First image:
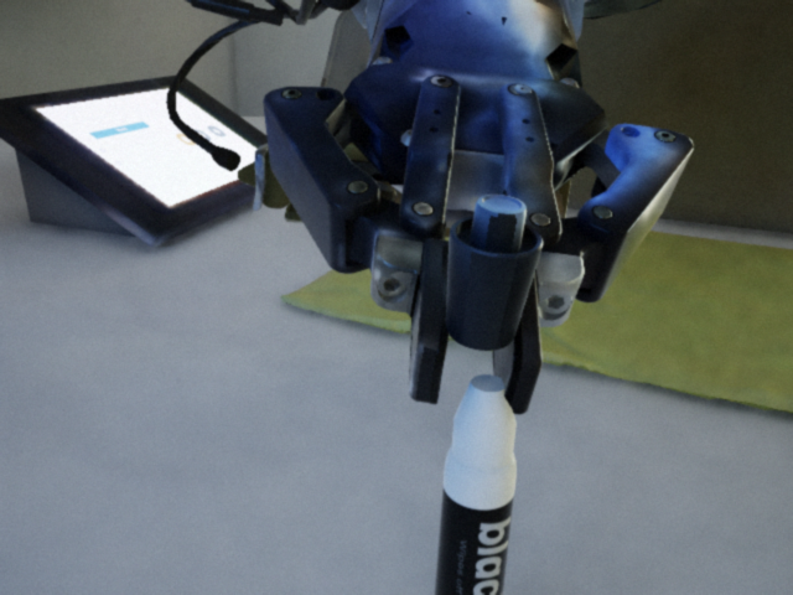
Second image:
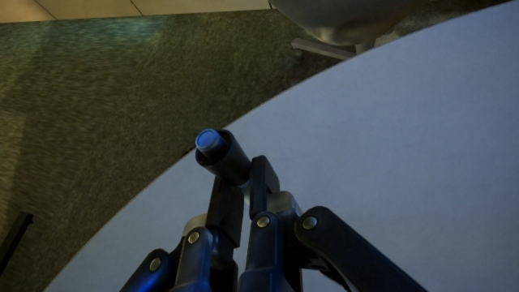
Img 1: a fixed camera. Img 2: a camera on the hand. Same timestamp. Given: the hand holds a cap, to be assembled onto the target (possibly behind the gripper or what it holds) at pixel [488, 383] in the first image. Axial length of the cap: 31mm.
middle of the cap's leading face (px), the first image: (479, 331)
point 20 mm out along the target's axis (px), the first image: (496, 301)
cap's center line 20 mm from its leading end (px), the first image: (493, 250)
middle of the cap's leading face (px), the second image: (239, 172)
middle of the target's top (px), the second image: (242, 180)
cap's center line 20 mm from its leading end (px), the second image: (218, 151)
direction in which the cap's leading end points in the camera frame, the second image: [0.39, 0.53, 0.76]
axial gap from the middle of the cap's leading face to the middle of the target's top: 12.5 mm
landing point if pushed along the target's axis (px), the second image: (248, 180)
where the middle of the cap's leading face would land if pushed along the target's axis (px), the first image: (475, 380)
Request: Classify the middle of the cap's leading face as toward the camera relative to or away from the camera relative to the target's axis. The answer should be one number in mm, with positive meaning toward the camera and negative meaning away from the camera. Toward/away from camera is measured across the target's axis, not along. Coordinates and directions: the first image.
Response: -0.5
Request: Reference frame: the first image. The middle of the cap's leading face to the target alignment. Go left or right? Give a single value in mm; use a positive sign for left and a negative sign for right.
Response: -3.0
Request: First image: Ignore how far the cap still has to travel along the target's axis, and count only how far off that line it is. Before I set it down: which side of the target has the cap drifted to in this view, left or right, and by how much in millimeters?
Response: Left, 3.0 millimeters
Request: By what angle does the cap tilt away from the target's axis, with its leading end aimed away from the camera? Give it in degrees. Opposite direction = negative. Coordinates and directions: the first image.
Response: 8
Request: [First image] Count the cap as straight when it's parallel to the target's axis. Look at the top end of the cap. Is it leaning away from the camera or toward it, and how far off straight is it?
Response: Toward the camera, 8 degrees
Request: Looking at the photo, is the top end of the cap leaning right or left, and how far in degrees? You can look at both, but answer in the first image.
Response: Right, 4°
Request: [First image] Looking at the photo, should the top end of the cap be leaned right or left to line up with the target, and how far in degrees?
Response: Left, 4°
